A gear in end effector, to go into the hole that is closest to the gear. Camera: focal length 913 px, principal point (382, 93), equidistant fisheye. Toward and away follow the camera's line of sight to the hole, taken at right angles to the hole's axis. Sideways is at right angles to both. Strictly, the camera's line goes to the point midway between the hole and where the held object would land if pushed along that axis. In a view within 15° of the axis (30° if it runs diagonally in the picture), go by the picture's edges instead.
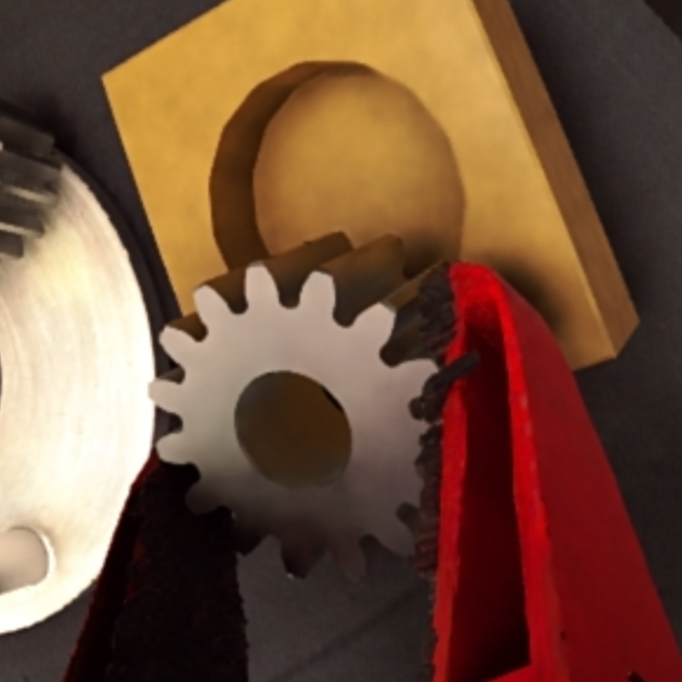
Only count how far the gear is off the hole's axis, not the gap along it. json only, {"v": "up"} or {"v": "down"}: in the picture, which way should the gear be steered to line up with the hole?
{"v": "up"}
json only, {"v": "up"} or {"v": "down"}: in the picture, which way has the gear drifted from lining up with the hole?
{"v": "down"}
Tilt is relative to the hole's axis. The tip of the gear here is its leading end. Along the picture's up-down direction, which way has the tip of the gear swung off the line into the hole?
Upward
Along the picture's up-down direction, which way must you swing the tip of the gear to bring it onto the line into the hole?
Downward
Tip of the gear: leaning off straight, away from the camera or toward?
Away
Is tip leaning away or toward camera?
away
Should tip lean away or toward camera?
toward
